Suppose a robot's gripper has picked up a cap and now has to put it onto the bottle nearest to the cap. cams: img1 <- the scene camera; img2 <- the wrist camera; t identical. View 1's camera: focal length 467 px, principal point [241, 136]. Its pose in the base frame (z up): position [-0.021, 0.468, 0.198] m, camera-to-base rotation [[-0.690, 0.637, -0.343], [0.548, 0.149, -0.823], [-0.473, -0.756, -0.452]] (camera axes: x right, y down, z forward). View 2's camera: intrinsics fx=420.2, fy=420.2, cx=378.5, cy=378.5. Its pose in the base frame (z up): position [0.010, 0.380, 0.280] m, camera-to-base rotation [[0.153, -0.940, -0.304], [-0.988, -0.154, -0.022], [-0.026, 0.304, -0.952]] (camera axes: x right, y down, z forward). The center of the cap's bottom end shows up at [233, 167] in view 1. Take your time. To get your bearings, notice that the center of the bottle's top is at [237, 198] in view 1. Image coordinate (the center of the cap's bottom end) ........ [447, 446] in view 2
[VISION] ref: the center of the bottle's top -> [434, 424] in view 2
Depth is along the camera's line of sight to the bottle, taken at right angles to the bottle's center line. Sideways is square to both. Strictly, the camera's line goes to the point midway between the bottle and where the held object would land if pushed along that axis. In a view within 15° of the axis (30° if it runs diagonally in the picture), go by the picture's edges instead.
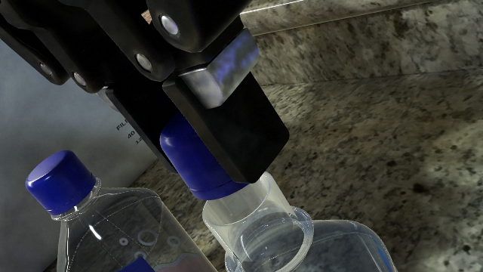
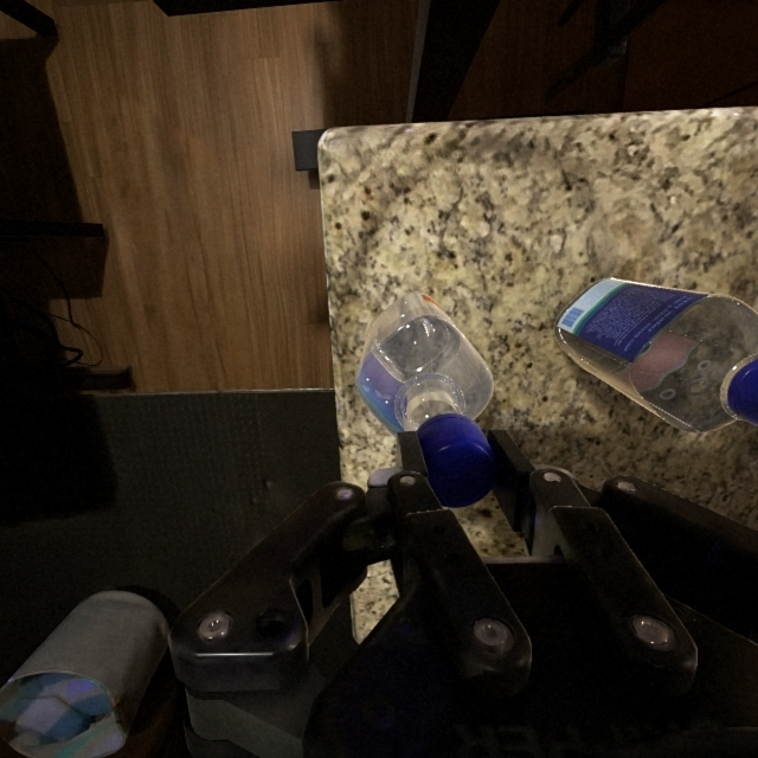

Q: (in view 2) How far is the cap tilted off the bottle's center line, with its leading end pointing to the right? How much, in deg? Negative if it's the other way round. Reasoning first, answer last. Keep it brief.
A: Leading end at [447, 446]
20 mm back along its center line: [457, 474]
If it were straight, that would be at [454, 472]
The difference has a component of 2.1 px to the right
At about 2.77 px/mm, that's 2.1 / 2.77 = 0.8 mm
Its rear end leans asin(0.8 / 20) = 2° that way, so its leading end points to the left
=> -2
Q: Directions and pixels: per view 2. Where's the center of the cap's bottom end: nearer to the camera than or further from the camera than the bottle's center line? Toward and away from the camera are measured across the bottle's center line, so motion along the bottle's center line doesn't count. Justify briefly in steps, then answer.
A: View 2: leading end at [447, 446], bottle at [434, 424]
View 1: leading end at [233, 167], bottle at [237, 198]
Let g be the gap along the axis, d the offset away from view 2's camera, and s the offset to the right in view 2
s ≈ 3.1 mm
In view 2 it looks 9.9 mm out along the axis: 0.42 g + 0.91 d - 0.02 s = 9.9
In view 1 it looks 8.6 mm out along the axis: 0.84 g + 0.36 d + 0.4 s = 8.6
Solving: g = 5.1 mm, d = 8.6 mm
=> further
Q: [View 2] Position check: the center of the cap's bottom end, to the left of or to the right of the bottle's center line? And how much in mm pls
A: right, 3.1 mm
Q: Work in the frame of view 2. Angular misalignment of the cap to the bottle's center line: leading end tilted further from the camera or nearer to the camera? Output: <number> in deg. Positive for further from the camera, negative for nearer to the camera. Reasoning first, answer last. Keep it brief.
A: Leading end at [447, 446]
20 mm back along its center line: [457, 474]
If it were straight, that would be at [454, 472]
The difference has a component of 2.7 px further from the camera
At about 2.43 px/mm, that's 2.7 / 2.43 = 1.1 mm
Its rear end leans asin(1.1 / 20) = 3° that way, so its leading end points nearer to the camera
=> -3
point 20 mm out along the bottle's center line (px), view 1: [204, 149]
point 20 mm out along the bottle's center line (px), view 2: [439, 447]
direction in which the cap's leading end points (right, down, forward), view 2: [-0.03, -0.34, 0.94]
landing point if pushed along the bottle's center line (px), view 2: [446, 441]
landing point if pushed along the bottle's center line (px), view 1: [240, 179]
